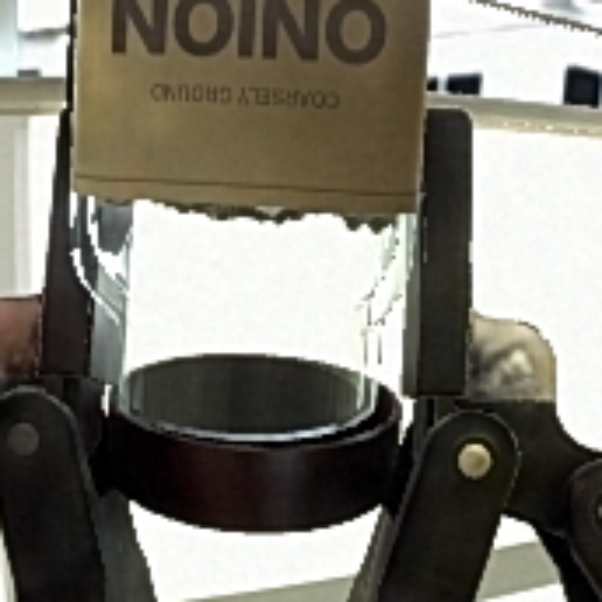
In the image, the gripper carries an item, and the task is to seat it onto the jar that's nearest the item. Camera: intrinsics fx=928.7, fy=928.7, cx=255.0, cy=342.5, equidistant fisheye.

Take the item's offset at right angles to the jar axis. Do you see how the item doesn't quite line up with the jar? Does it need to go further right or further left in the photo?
It needs to go further left.

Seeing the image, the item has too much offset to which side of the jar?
The right

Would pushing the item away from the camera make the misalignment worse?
Yes

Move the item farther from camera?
No
